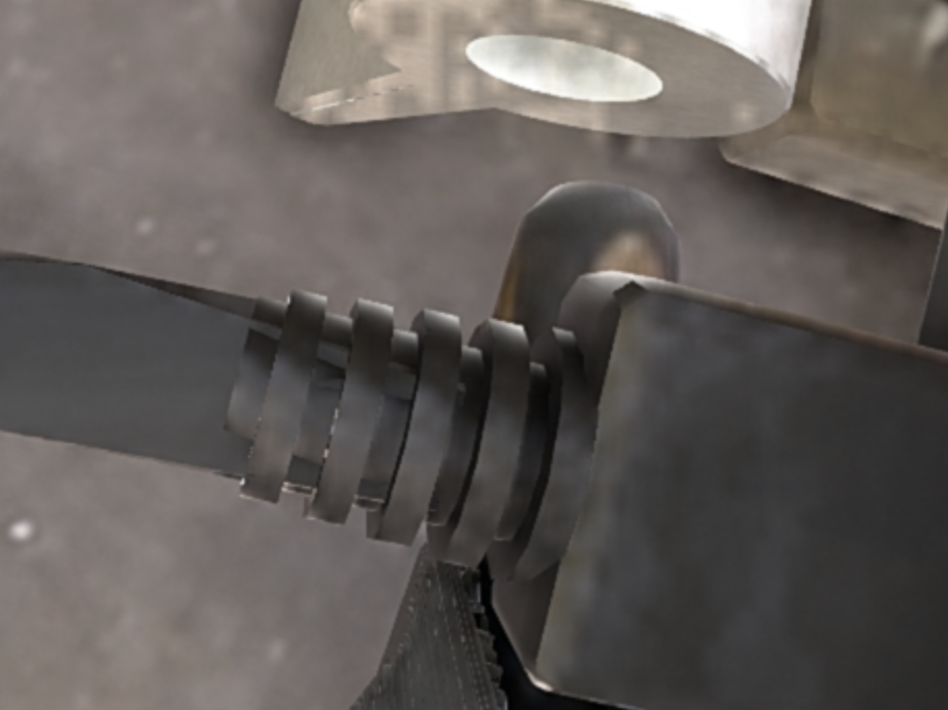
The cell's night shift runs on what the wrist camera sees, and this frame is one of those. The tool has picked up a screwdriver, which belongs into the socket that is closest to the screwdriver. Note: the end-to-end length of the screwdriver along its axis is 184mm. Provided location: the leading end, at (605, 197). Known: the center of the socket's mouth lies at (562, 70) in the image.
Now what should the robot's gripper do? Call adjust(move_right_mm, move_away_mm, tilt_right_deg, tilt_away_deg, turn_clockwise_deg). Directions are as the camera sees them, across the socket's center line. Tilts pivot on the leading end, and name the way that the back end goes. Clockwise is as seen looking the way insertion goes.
adjust(-9.1, -3.5, -2, 14, 0)

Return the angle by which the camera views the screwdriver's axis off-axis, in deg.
65°

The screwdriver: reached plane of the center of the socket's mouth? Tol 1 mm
No

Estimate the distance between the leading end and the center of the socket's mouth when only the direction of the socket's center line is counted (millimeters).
14.9 mm

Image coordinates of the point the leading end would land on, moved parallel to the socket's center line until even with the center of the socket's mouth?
(628, 91)

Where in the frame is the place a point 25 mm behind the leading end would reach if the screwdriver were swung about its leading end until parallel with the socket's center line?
(565, 383)
